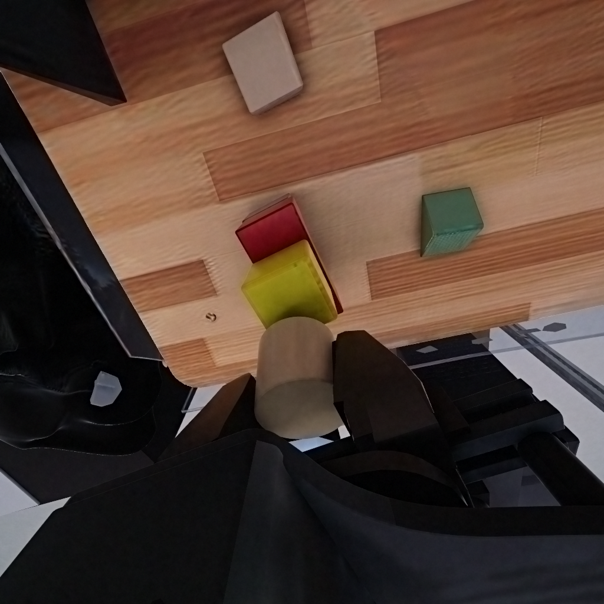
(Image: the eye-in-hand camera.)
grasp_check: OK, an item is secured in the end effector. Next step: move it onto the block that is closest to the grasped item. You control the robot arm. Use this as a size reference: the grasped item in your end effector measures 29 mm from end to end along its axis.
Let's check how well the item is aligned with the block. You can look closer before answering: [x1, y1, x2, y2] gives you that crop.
[170, 240, 420, 490]
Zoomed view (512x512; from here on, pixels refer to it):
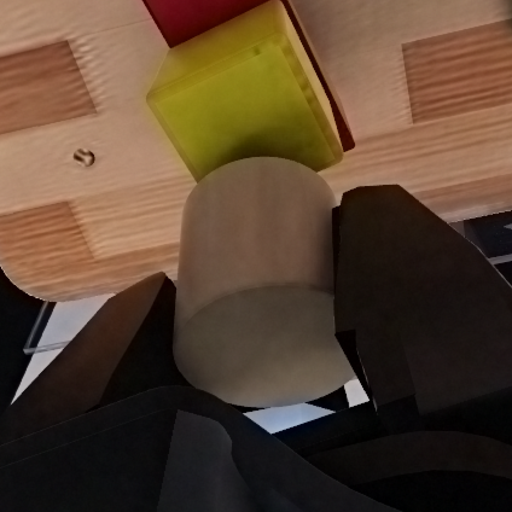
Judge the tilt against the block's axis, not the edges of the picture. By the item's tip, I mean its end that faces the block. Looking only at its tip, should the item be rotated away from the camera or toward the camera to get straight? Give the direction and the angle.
Away from the camera, 6°
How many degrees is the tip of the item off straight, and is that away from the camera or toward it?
6°, toward the camera
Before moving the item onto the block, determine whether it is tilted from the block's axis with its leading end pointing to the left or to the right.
left
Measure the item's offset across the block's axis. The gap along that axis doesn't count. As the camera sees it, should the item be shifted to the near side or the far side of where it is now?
the near side
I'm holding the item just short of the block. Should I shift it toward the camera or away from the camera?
I should shift it toward the camera.
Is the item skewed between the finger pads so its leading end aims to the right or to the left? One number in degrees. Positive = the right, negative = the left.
0
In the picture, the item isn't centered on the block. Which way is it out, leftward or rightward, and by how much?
Rightward, 3.1 mm
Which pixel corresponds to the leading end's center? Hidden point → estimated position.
[260, 218]
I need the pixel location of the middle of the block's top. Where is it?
[246, 132]
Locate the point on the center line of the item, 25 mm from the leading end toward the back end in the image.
[271, 330]
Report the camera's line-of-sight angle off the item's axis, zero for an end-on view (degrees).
42 degrees
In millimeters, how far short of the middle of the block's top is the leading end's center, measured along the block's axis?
8.2 mm
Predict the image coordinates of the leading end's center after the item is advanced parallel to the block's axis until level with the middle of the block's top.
[260, 194]
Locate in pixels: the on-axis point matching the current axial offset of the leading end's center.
[245, 153]
